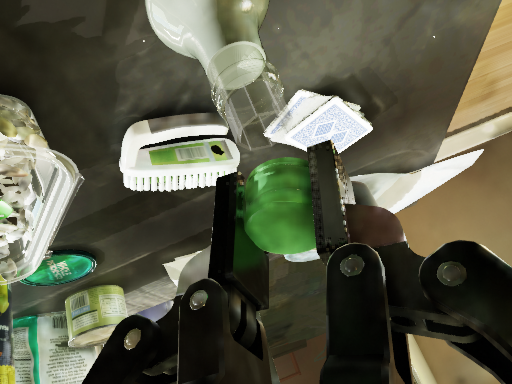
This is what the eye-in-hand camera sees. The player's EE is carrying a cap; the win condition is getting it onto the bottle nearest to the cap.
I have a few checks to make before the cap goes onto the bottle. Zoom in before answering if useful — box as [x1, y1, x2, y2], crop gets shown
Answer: [190, 80, 400, 290]
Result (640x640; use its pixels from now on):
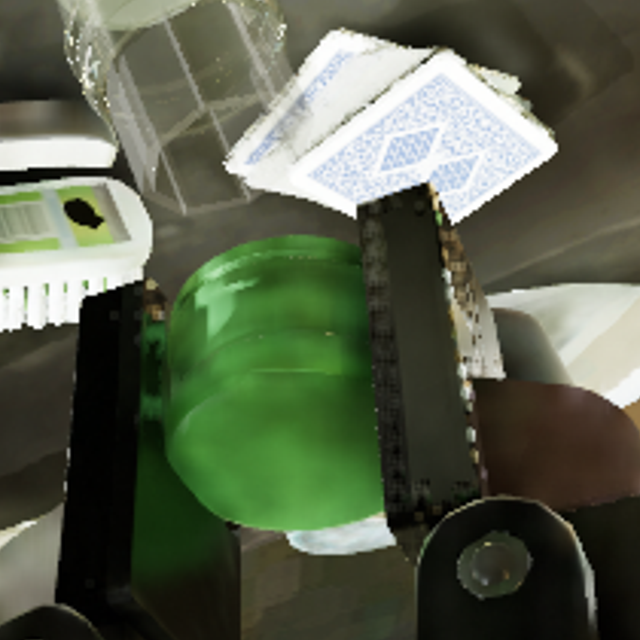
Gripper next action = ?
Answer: Swing the cap's tail end 15 degrees right and 17 degrees away from the camera, pivoting on its leading end. Shift the cap 2 mm towards the camera. Then guide it straight on.
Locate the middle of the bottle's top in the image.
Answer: (227, 156)
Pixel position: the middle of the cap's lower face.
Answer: (293, 323)
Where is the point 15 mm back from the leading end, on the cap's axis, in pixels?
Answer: (299, 440)
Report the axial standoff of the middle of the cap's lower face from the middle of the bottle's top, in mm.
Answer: 21 mm
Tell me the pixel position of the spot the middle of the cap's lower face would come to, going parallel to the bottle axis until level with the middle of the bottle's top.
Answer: (227, 169)
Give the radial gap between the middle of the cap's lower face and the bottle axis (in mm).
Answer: 2 mm
